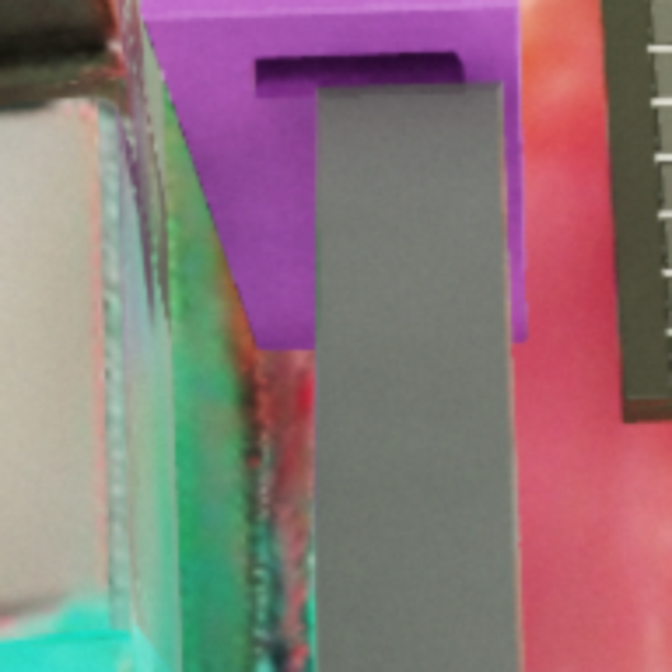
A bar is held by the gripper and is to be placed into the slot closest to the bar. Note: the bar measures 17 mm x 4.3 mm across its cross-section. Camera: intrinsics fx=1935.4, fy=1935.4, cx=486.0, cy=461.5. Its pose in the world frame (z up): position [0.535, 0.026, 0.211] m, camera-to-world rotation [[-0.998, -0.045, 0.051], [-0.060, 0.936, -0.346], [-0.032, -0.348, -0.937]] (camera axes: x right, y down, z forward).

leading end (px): (409,89)
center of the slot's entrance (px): (356,74)
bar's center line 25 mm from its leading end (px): (413,338)
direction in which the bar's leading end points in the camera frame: [-0.03, -0.93, 0.36]
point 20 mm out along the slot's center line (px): (356,274)
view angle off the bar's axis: 58.0 deg
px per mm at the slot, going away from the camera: 5.9
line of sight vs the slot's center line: 58.3 deg
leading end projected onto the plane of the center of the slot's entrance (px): (409,83)
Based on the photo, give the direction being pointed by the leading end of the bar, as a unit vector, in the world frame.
[0.09, -1.00, -0.01]
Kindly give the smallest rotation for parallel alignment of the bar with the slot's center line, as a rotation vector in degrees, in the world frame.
[-1, 0, 0]
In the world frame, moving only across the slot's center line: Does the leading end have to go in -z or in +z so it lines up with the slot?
+z
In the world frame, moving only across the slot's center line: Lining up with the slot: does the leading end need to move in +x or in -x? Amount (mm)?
4.6 mm +x
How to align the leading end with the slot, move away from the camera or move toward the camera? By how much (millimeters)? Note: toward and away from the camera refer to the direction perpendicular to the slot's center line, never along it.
1.4 mm toward
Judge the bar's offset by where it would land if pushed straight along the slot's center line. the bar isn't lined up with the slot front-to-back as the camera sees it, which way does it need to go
forward, toward the camera
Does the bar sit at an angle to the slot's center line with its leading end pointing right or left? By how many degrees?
0.4 deg left
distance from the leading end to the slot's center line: 5.0 mm
